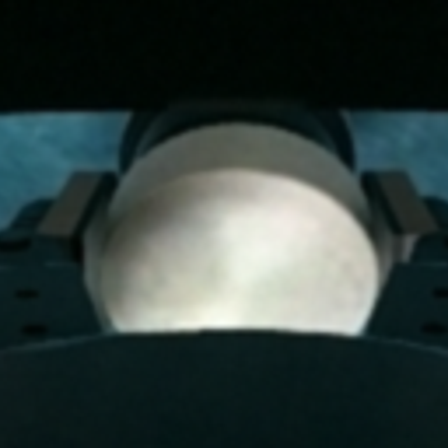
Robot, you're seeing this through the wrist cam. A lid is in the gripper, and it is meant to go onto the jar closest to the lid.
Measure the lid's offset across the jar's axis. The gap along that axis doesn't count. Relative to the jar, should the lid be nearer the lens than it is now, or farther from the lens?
Farther
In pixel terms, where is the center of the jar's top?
(235, 212)
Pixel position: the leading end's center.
(239, 234)
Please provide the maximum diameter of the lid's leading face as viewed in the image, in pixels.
265
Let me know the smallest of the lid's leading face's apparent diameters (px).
210
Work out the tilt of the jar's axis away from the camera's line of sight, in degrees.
34.9
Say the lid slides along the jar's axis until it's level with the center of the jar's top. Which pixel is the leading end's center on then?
(239, 201)
